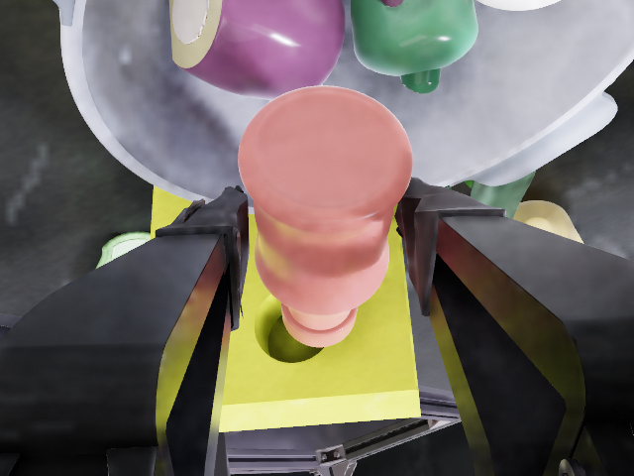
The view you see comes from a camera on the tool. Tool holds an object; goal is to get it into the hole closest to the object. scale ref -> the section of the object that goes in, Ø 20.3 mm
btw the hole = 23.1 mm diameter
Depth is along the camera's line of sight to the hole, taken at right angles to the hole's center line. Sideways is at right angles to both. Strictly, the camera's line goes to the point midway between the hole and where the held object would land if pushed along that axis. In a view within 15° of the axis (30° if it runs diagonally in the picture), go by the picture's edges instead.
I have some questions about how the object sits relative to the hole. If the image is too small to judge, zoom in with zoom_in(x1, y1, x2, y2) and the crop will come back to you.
zoom_in(170, 120, 430, 380)
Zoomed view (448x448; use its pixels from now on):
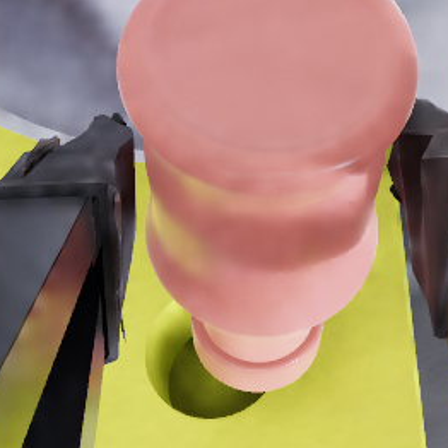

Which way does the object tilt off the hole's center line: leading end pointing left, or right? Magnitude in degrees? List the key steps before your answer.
Leading end at [256, 334]
50 mm back along its center line: [263, 171]
If it were straight, that would be at [195, 202]
The difference has a component of 74.8 px right
At about 8.17 px/mm, that's 74.8 / 8.17 = 9.2 mm
Its tail end leans asin(9.2 / 50) = 11° that way, so its leading end points left
=> left, 11°

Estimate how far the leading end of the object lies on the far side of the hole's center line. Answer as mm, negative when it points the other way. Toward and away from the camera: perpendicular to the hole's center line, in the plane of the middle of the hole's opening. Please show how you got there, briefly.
Leading end at [256, 334], hole at [212, 350]
Gap along the axis ≈ 7.0 mm
Pushed straight in, it lands at [263, 348]
Its miss has a component of 21.9 px closer to the camera
Scale that way ≈ 5.7 px/mm
Offset = 21.9 / 5.7 = 3.8 mm
=> -3.8
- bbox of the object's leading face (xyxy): [193, 277, 319, 394]
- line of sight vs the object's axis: 23°
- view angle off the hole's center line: 21°
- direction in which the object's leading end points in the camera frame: [-0.01, 0.50, 0.87]
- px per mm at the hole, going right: 6.1
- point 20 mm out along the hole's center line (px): [188, 309]
